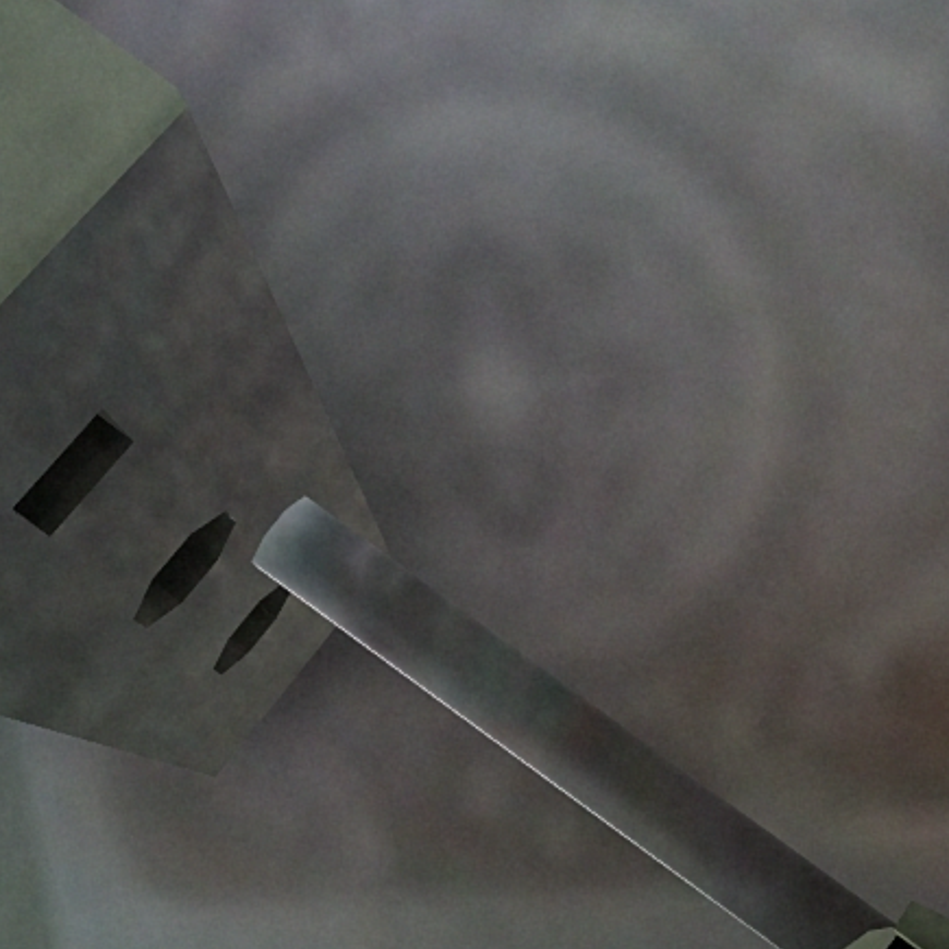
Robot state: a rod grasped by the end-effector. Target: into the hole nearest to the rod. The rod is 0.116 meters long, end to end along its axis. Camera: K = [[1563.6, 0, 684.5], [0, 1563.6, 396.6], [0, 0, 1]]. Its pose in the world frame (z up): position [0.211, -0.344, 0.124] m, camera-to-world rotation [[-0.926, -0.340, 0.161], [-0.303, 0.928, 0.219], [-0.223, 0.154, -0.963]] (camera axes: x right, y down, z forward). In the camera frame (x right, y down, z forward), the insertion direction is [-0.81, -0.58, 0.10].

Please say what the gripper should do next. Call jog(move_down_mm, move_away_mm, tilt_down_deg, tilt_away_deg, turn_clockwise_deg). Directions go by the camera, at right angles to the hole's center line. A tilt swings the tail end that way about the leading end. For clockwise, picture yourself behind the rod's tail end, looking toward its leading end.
jog(4.7, 3.1, 1, 0, 0)

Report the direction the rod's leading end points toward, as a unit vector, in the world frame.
[0.97, -0.26, 0.00]

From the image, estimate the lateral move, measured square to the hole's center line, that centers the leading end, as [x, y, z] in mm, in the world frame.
[1.5, 5.4, -0.4]

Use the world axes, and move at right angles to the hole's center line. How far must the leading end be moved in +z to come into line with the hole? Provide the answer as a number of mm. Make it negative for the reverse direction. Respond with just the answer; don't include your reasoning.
0
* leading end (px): (281, 531)
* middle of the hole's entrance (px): (186, 569)
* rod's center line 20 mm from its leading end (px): (579, 749)
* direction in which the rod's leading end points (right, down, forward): [-0.82, -0.57, 0.10]
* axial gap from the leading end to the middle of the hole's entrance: 4 mm
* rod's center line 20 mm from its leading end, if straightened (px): (576, 753)
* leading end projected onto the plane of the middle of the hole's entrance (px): (229, 492)
